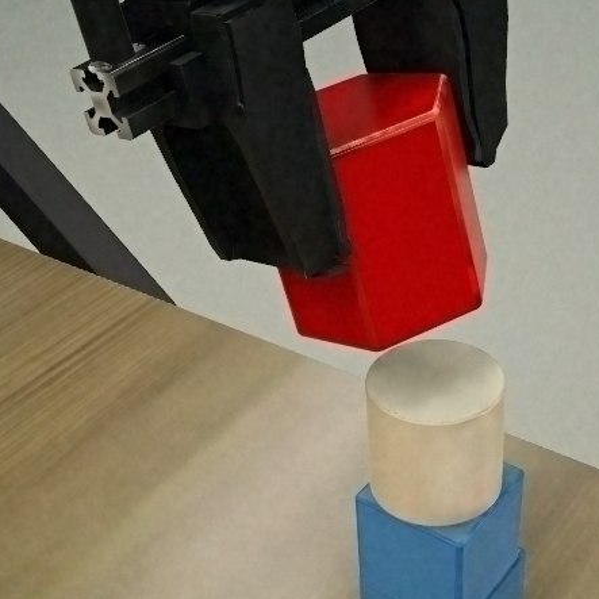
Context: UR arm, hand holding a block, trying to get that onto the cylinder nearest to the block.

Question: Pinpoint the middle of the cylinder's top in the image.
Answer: (435, 378)
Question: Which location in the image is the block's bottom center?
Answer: (394, 298)
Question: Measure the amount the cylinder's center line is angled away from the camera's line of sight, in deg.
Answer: 52.6°
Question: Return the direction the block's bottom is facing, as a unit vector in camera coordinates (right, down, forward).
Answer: [0.23, 0.82, 0.52]
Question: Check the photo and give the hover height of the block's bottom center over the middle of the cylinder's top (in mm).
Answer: 15.8 mm
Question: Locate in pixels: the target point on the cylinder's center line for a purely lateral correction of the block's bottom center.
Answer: (435, 315)
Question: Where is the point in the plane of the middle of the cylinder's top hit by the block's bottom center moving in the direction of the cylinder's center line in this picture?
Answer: (395, 360)
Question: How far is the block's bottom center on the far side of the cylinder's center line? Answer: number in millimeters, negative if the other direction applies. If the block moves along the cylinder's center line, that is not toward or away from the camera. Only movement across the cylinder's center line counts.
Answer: 6.3
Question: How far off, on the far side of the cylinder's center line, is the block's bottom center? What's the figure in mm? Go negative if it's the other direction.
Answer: 6.3
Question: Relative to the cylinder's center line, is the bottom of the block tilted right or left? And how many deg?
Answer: Right, 12.0°
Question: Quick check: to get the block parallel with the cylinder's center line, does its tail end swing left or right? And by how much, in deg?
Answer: Right, 12.0°
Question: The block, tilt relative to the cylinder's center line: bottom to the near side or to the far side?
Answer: Near side
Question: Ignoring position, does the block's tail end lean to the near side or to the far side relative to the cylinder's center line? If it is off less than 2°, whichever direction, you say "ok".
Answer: Far side
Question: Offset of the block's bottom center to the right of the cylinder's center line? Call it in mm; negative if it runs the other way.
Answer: -8.3
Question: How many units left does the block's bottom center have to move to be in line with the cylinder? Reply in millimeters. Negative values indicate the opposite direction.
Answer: -8.3
